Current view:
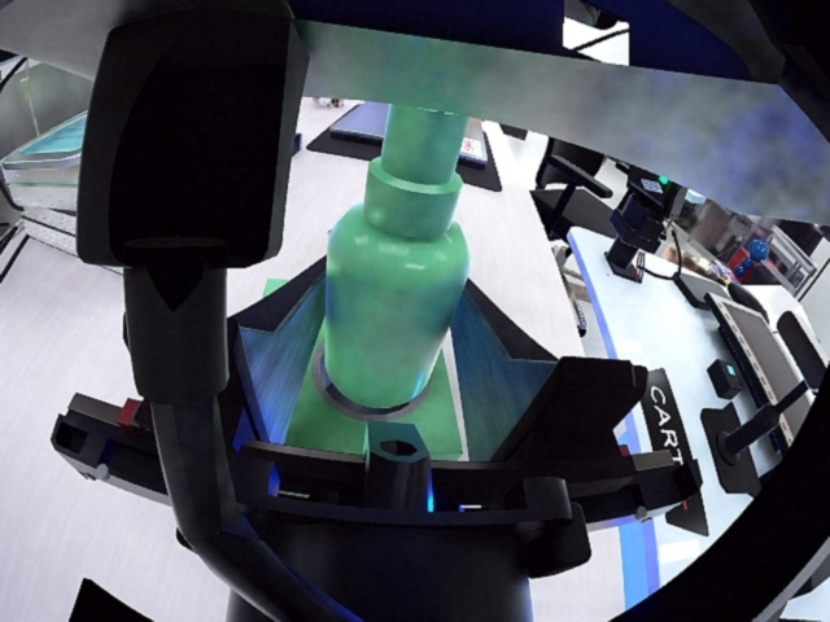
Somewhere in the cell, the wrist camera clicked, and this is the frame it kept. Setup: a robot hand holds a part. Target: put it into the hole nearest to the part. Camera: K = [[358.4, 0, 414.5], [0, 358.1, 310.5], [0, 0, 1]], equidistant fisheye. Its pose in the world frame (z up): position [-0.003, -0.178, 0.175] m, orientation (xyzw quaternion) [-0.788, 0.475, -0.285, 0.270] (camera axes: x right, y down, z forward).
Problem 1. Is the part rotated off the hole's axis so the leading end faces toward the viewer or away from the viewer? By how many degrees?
0°

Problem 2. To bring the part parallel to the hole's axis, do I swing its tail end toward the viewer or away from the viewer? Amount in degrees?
0°

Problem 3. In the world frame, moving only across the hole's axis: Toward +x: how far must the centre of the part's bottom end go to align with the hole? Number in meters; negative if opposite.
-0.0013

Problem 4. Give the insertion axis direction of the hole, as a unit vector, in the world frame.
[0.00, 0.00, -1.00]

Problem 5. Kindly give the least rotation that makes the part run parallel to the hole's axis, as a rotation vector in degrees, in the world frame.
[0, 0, 0]
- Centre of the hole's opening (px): (372, 368)
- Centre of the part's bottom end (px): (377, 364)
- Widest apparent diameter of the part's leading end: 102 px
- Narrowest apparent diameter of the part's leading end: 81 px
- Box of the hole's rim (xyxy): [319, 328, 424, 414]
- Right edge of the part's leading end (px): (428, 373)
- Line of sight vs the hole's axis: 36°
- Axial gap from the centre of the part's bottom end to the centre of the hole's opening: 0.0025 m
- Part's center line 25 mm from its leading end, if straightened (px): (384, 327)
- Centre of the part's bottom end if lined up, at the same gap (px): (373, 364)
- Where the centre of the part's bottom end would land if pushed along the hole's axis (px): (377, 367)
